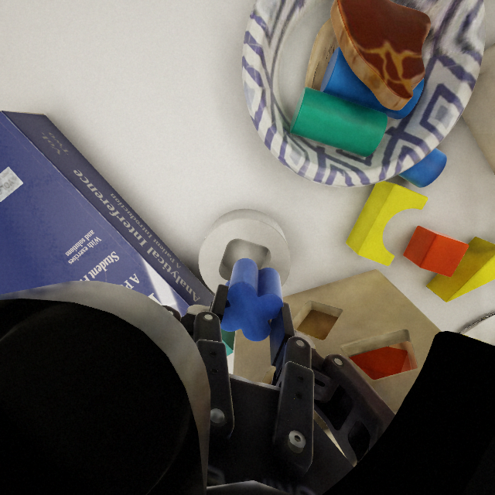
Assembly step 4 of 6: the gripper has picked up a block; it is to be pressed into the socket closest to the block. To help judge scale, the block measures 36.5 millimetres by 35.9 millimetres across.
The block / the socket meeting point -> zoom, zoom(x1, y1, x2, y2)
zoom(200, 210, 310, 320)
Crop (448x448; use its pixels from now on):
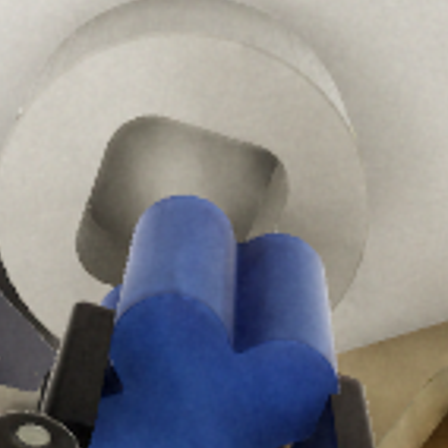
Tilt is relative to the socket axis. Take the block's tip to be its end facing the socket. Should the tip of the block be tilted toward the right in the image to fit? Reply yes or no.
no
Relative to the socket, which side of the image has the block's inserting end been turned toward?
Right
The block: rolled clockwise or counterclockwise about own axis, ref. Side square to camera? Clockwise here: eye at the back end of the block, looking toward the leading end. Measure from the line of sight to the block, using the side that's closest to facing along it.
Clockwise
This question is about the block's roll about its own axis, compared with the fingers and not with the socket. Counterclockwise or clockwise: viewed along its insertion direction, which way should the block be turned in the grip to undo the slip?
It should be turned counterclockwise in the grip.
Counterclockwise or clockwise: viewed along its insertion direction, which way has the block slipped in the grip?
It has slipped clockwise in the grip.
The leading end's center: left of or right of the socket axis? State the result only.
Right
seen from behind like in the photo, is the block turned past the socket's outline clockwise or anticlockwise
clockwise
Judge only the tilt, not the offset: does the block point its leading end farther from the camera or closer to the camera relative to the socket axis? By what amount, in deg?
0°
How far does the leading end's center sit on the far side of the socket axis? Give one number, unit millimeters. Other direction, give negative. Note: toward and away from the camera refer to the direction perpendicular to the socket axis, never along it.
8.4
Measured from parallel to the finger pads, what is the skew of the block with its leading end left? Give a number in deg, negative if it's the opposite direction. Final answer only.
0
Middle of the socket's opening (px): (181, 216)
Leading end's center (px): (208, 300)
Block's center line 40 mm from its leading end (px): (200, 419)
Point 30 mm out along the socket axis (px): (178, 284)
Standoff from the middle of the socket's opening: 19.3 mm
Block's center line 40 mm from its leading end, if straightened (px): (210, 420)
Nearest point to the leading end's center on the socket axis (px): (179, 257)
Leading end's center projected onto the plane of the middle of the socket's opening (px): (207, 256)
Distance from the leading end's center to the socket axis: 9.9 mm
